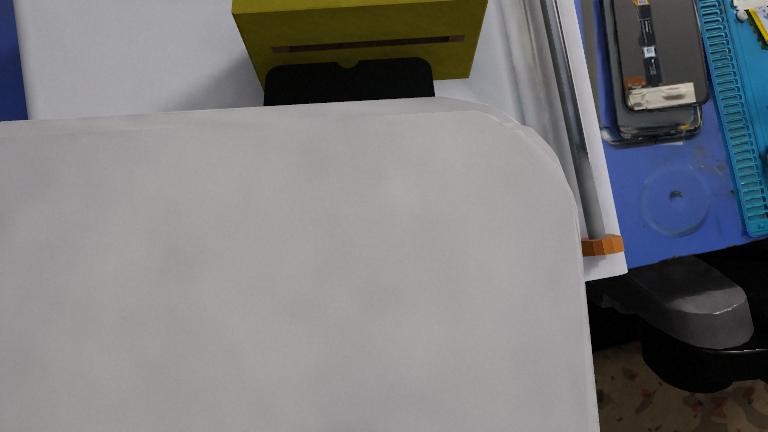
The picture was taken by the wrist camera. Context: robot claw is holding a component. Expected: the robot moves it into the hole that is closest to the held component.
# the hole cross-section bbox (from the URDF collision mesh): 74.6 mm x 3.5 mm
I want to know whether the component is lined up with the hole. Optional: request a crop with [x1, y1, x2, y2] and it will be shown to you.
[130, 0, 540, 410]
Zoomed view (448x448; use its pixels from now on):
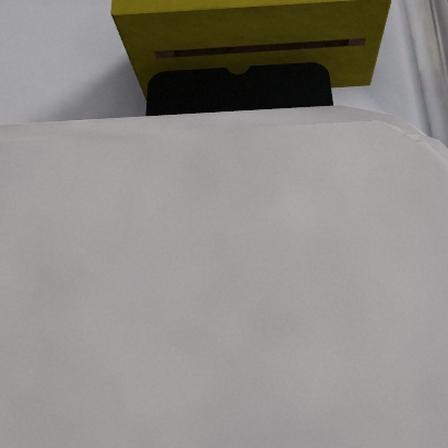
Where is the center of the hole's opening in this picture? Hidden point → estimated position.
(260, 48)
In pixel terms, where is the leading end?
(238, 68)
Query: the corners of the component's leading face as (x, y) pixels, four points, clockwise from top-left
(155, 71), (320, 61), (320, 64), (156, 74)
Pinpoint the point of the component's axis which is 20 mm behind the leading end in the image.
(239, 107)
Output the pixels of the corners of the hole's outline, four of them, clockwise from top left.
(171, 50), (348, 39), (347, 45), (173, 56)
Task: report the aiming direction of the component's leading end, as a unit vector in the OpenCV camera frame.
[-0.06, -0.91, 0.41]
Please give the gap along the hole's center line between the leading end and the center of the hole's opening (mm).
12.6 mm
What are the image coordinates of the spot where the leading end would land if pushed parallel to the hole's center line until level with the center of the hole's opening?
(237, 44)
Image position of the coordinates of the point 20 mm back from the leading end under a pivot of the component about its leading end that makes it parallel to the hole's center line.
(240, 107)
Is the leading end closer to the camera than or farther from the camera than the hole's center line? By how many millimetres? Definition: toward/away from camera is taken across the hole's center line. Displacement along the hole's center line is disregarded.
Closer, 2.8 mm
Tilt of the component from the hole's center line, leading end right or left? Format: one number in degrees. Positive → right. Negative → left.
0.9
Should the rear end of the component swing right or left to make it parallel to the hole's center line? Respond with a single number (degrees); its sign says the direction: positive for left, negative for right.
-0.9
